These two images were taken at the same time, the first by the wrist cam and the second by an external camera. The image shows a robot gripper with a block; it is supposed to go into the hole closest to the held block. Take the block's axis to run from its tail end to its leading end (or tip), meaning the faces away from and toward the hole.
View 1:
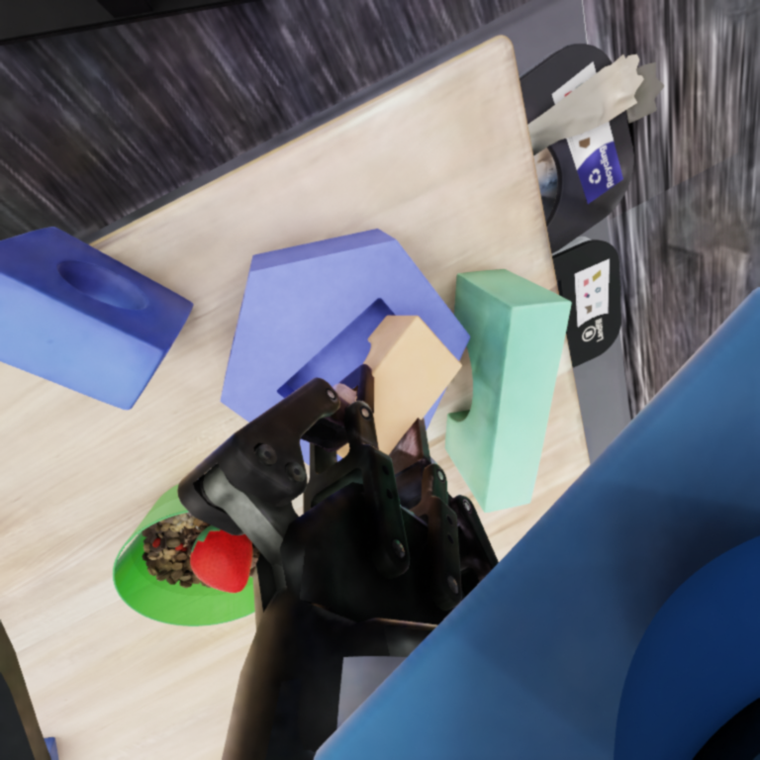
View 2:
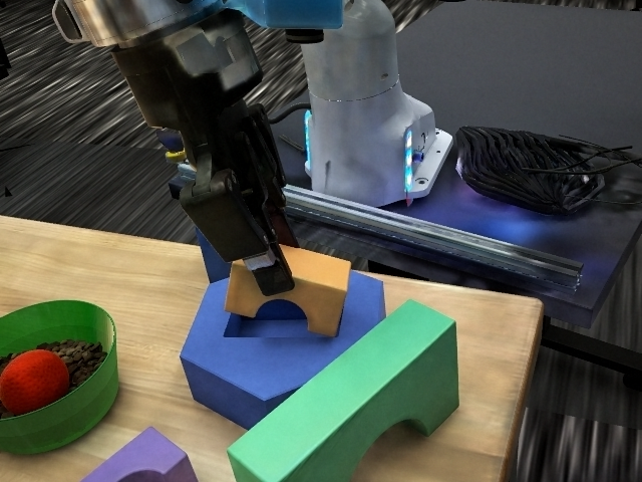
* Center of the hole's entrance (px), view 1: [350, 368]
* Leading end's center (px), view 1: [368, 385]
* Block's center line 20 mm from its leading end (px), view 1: [381, 391]
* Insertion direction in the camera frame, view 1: [-0.24, -0.46, 0.86]
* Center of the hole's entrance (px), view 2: [285, 316]
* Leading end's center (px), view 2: [283, 309]
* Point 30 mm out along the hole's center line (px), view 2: [278, 283]
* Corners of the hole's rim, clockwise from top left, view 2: [236, 297], [345, 296], [339, 337], [222, 337]
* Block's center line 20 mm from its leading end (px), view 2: [289, 285]
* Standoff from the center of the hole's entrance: 14.5 mm
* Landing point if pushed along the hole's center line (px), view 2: [286, 324]
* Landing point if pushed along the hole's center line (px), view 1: [363, 374]
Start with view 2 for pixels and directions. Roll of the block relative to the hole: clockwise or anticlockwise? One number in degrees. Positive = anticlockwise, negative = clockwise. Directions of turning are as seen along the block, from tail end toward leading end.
2
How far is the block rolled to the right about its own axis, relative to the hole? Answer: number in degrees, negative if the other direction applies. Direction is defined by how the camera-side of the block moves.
2
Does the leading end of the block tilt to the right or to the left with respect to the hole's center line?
Left
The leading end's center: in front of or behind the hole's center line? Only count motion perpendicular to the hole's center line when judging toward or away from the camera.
In front
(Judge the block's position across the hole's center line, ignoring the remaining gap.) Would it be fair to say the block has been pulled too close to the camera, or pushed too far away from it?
pulled
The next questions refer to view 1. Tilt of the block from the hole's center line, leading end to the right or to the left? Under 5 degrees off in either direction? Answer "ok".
Left
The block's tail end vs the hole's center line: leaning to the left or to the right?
Right
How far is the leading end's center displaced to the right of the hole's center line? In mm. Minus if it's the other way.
5.5
